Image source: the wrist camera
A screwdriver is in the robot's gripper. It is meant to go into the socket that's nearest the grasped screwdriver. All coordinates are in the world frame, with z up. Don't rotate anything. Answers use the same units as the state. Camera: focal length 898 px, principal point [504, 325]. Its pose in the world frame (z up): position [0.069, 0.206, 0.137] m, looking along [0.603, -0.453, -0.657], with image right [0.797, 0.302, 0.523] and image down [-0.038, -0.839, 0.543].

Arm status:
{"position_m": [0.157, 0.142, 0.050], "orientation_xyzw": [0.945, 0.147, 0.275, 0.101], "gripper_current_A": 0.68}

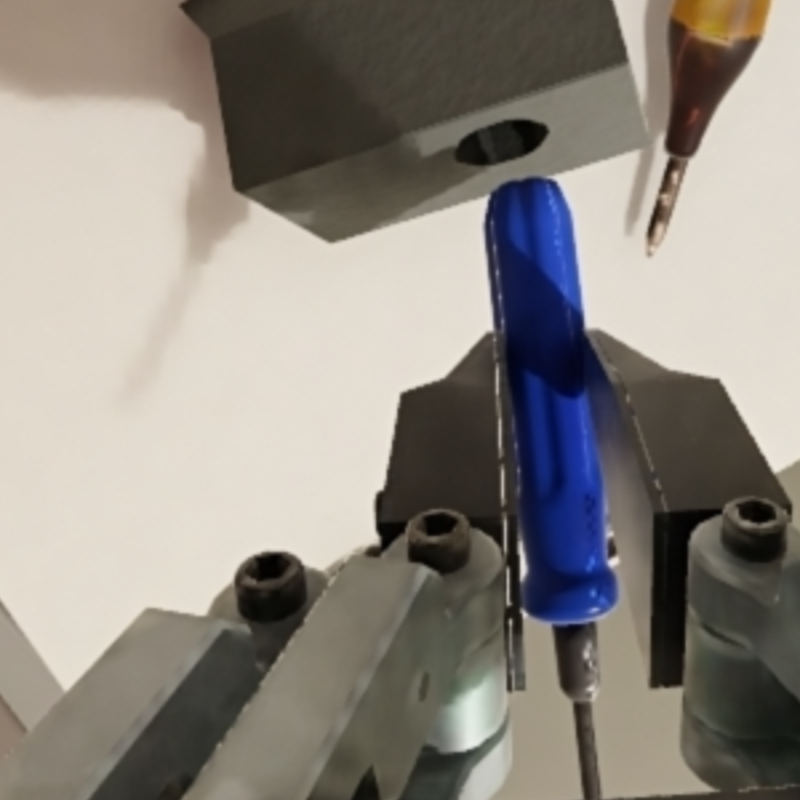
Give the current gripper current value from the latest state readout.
0.68 A

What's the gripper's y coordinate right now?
0.142 m

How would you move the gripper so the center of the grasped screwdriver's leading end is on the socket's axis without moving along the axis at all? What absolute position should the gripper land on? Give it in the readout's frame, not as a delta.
[0.157, 0.140, 0.048]

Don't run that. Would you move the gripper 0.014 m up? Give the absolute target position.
[0.157, 0.142, 0.064]
